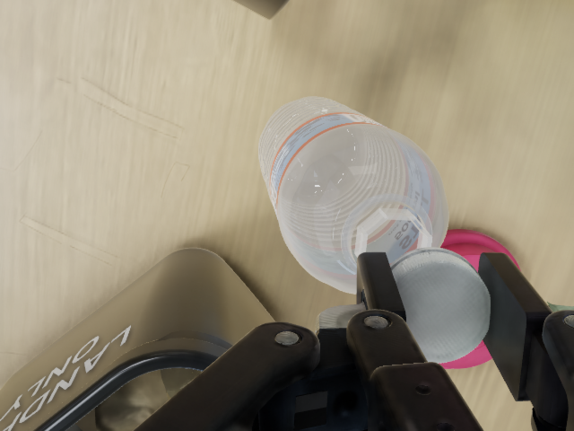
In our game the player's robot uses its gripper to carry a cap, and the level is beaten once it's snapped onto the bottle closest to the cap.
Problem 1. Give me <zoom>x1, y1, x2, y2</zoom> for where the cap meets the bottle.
<zoom>310, 190, 500, 380</zoom>
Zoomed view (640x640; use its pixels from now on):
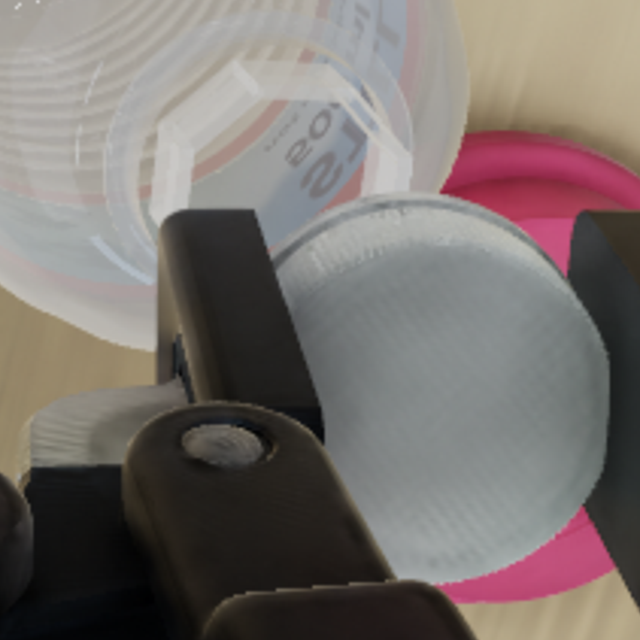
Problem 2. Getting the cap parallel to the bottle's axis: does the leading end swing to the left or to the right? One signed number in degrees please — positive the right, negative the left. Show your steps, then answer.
Leading end at [402, 364]
10 mm back along its center line: [427, 407]
If it were straight, that would be at [445, 416]
The difference has a component of 17.7 px to the left
At about 12.75 px/mm, that's 17.7 / 12.75 = 1.4 mm
Its back end leans asin(1.4 / 10) = 8° that way, so its leading end points to the right
Answer: -8
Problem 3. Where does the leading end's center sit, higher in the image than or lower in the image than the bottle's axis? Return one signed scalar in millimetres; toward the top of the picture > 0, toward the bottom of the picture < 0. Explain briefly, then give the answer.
Leading end at [402, 364], bottle at [291, 201]
Gap along the axis ≈ 26.2 mm
Pushed straight on, it lands at [310, 252]
Its miss has a component of 52.4 px toward the bottom of the picture
Scale that way ≈ 10.25 px/mm
Offset = 52.4 / 10.25 = 5.1 mm
Answer: -5.1
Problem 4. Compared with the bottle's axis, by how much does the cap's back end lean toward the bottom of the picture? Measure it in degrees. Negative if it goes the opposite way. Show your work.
Leading end at [402, 364]
10 mm back along its center line: [427, 407]
If it were straight, that would be at [445, 416]
The difference has a component of 10.0 px toward the top of the picture
At about 12.13 px/mm, that's 10.0 / 12.13 = 0.8 mm
Its back end leans asin(0.8 / 10) = 5° that way, so its leading end points toward the bottom of the picture
Answer: -5
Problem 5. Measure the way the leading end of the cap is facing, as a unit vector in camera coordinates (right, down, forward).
[0.03, -0.19, 0.98]
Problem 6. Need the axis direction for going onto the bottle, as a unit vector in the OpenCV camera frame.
[-0.11, -0.27, 0.96]
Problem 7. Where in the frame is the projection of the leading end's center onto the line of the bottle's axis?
[381, 306]
